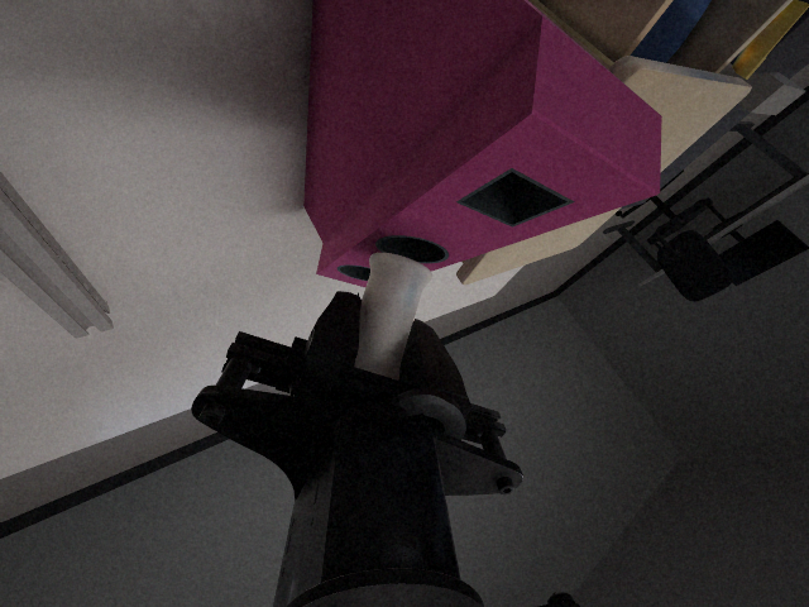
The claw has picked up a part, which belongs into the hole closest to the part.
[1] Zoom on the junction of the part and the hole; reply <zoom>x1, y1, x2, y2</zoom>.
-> <zoom>320, 170, 540, 390</zoom>
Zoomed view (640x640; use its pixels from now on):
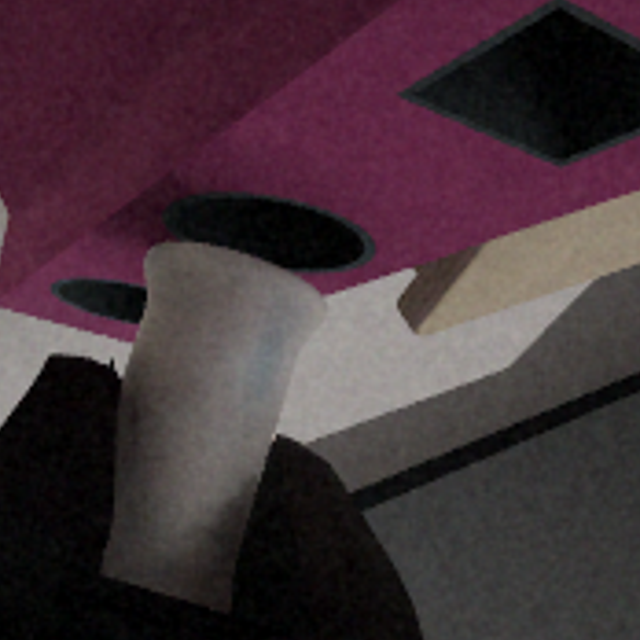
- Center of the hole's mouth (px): (268, 236)
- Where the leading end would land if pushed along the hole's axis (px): (246, 233)

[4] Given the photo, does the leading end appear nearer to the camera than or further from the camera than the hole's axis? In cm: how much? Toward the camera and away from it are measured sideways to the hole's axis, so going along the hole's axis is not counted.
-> Further, 0.02 cm

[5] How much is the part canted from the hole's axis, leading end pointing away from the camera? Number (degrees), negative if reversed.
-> 0

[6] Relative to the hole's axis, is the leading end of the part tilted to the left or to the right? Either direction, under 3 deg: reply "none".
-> Right

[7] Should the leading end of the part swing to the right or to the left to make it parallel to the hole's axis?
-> Left
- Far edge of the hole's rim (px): (262, 266)
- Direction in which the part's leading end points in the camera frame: [0.29, -0.94, 0.19]
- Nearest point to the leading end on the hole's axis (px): (260, 284)
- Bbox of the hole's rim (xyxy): [174, 197, 364, 270]
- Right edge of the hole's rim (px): (363, 253)
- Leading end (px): (238, 281)
